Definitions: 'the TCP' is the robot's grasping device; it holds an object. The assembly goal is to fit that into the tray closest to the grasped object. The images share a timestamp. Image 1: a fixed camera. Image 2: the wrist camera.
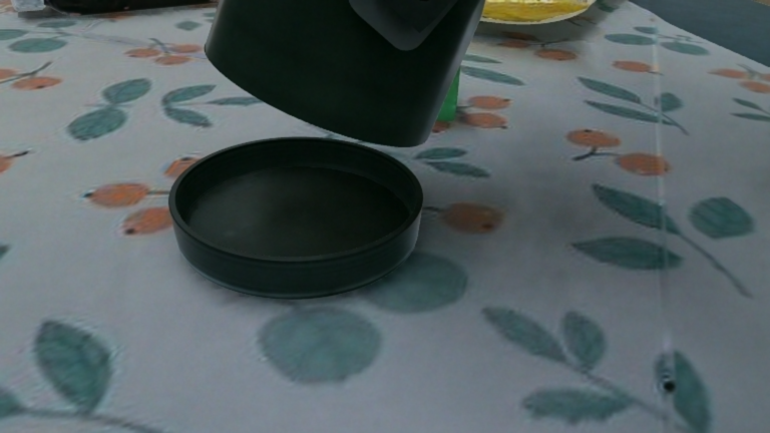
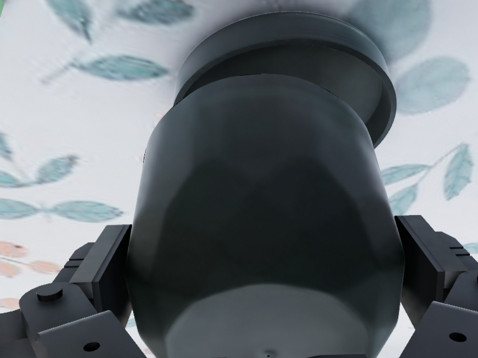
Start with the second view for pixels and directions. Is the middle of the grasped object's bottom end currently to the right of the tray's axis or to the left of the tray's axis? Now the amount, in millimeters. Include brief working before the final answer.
Leading end at (259, 181), tray at (283, 124)
Gap along the axis ≈ 31.0 mm
Pushed straight in, it lands at (255, 110)
Its miss has a component of 26.8 px to the left
Scale that way ≈ 2.71 px/mm
Offset = 26.8 / 2.71 = 9.9 mm
=> Left, 9.9 mm
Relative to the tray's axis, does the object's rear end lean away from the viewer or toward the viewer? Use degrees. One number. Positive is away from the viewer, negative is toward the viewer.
-21
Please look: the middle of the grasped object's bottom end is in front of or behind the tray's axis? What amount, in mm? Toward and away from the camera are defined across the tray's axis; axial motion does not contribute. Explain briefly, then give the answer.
The second view: leading end at (259, 181), tray at (283, 124)
The first view: leading end at (321, 88), tray at (299, 188)
Let g be the gap along the axis, d the offset away from the second view's camera, and s the offset to the right in the second view
s ≈ -9.9 mm
In the second view it looks 17.8 mm out along the axis: 0.78 g + 0.63 d + 0.02 s = 17.8
In the first view it looks 8.2 mm across the axis (right is positive): -0.99 d + 0.14 s = 8.2
Solving: g = 30.9 mm, d = -9.7 mm
=> In front, 9.7 mm
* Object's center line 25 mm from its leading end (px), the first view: (350, 14)
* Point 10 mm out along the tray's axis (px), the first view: (298, 161)
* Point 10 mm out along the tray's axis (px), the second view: (285, 145)
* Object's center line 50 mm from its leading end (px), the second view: (265, 295)
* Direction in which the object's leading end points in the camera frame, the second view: [0.00, -0.58, 0.82]
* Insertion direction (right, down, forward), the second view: [-0.03, -0.83, 0.55]
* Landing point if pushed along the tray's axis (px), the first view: (322, 172)
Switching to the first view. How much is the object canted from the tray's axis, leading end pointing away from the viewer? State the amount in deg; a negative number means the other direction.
-3
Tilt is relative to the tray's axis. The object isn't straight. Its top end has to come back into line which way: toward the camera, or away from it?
toward
